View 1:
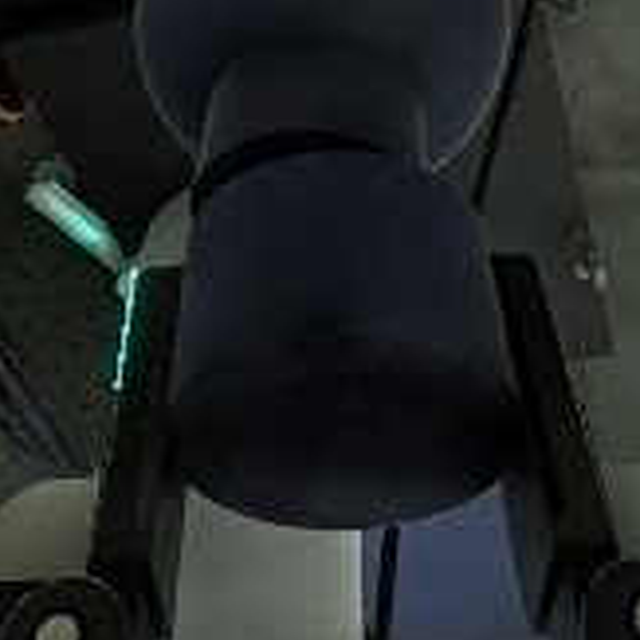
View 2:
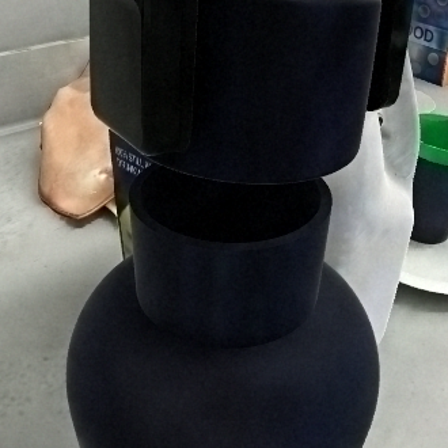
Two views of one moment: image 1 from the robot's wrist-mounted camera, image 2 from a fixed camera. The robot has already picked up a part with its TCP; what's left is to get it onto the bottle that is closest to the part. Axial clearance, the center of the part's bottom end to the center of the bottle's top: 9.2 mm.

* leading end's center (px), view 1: [336, 254]
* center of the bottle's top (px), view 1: [309, 217]
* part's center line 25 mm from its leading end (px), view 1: [343, 427]
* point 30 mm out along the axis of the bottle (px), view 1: [297, 406]
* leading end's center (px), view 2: [241, 131]
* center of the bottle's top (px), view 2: [230, 190]
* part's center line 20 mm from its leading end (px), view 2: [250, 21]
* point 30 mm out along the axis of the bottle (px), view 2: [234, 23]
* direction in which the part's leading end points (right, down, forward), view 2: [-0.03, 0.89, 0.46]
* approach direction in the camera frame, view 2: [0.02, 0.88, 0.48]
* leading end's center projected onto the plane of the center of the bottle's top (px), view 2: [239, 177]
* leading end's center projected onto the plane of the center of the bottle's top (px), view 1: [337, 204]
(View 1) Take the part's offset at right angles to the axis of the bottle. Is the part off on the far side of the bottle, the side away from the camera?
No
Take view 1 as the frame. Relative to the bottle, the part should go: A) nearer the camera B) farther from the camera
B
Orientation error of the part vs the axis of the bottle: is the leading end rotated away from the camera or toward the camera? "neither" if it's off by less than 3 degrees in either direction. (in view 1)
neither
